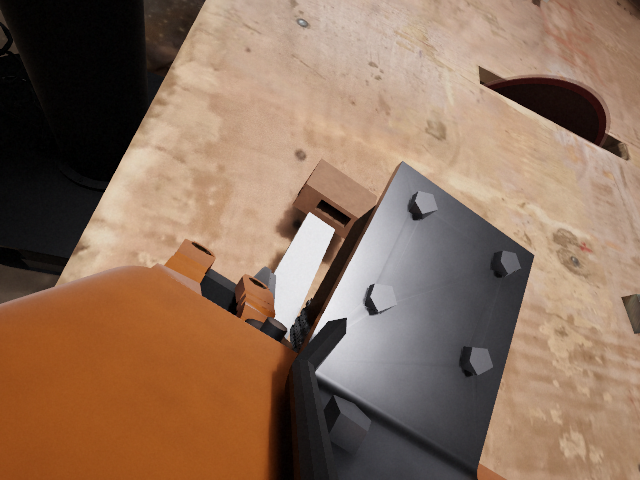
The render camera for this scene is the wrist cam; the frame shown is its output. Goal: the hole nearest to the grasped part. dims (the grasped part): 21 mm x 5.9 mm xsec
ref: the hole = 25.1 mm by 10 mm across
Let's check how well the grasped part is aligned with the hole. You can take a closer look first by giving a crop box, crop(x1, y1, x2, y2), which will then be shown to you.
crop(230, 160, 390, 320)
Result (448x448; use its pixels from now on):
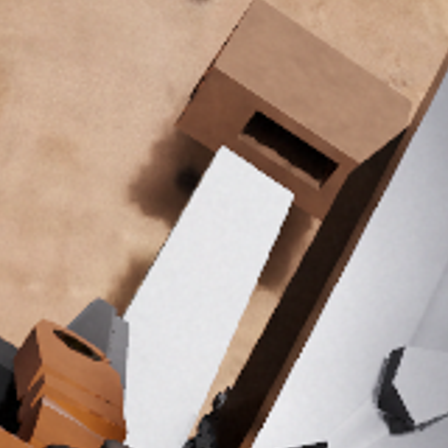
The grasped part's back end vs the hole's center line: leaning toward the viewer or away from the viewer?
away
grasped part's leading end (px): (252, 178)
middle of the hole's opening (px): (288, 150)
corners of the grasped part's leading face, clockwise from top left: (222, 145), (294, 194), (281, 209), (210, 161)
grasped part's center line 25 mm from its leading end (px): (220, 240)
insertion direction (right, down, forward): [0.23, -0.56, 0.80]
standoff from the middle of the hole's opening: 16 mm
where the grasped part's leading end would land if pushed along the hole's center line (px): (266, 146)
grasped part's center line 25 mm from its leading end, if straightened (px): (226, 237)
